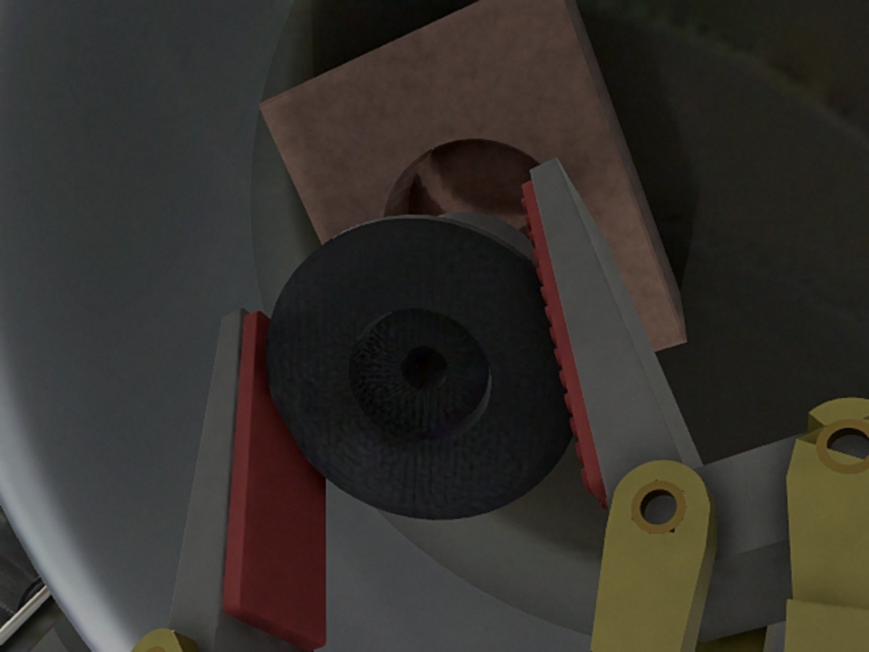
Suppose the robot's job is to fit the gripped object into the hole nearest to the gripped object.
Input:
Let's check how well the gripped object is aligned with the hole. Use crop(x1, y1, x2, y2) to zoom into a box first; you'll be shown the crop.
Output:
crop(250, 0, 730, 480)
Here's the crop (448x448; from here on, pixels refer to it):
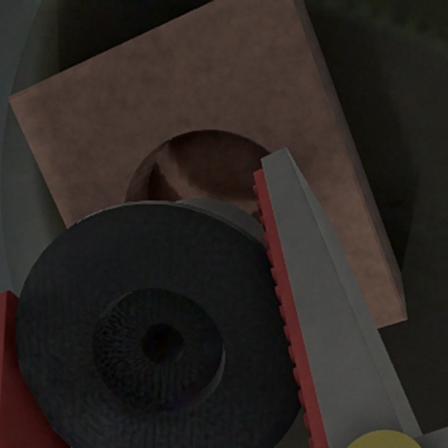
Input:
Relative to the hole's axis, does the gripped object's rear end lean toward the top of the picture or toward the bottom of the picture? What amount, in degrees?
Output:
0 degrees
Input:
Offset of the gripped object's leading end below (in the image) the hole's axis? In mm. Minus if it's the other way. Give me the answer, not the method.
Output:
10
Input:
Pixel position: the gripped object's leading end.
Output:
(202, 277)
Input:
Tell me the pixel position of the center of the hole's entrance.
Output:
(210, 221)
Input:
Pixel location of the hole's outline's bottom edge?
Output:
(209, 306)
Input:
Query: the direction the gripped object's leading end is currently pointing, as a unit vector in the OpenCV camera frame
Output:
[0.21, -0.33, 0.92]
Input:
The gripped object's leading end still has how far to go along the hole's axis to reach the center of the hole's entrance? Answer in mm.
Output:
13 mm
